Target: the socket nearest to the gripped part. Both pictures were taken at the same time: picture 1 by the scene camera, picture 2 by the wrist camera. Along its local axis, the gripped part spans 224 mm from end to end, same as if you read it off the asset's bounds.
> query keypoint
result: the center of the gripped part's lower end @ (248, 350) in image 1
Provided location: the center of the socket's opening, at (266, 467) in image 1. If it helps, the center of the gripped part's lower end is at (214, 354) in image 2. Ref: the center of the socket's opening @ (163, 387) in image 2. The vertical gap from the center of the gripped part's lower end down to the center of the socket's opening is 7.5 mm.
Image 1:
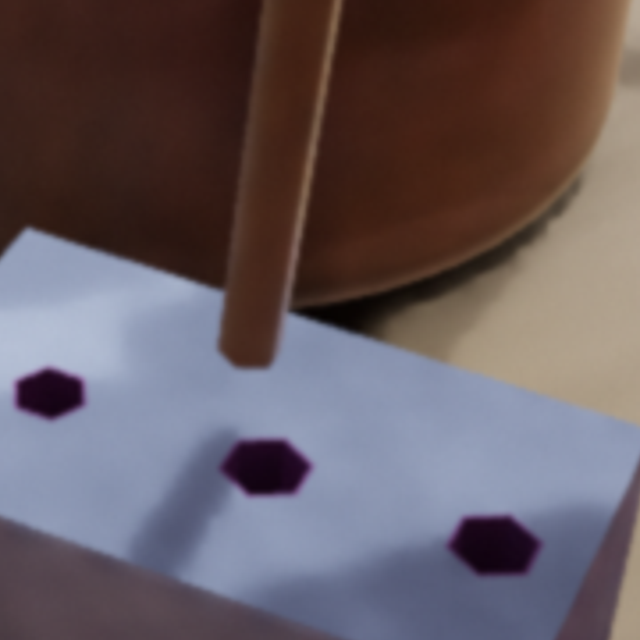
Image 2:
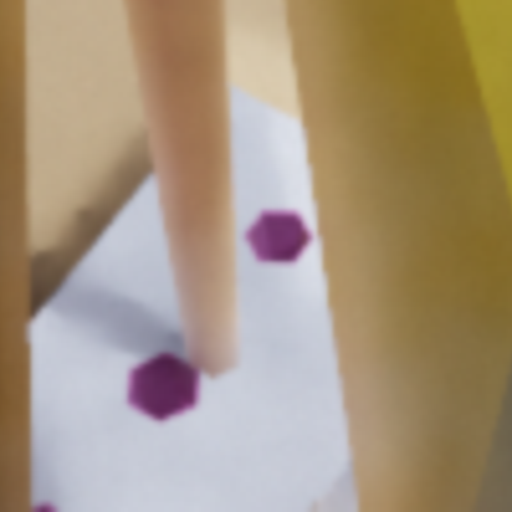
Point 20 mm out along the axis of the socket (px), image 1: (281, 259)
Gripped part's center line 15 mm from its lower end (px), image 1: (274, 184)
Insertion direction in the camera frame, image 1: [-0.07, 0.73, 0.68]
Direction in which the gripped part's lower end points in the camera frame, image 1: [-0.14, 0.76, 0.64]
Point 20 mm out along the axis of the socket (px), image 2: (147, 323)
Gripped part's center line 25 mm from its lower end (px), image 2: (207, 290)
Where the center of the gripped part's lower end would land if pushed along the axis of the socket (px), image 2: (219, 377)
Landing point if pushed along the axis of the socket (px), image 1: (244, 425)
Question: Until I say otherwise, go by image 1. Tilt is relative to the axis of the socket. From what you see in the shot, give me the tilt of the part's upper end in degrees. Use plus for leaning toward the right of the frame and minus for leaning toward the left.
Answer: 4°
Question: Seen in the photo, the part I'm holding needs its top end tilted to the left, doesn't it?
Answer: Yes
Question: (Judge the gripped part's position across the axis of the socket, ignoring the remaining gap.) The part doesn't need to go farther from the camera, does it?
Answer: No, it doesn't.
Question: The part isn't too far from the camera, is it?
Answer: Yes, it is.
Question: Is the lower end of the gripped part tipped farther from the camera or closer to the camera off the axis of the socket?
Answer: Closer
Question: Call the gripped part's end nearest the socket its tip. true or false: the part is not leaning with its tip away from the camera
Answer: true
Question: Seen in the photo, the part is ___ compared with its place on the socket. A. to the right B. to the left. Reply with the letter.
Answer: B
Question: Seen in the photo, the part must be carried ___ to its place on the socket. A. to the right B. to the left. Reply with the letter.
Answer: A
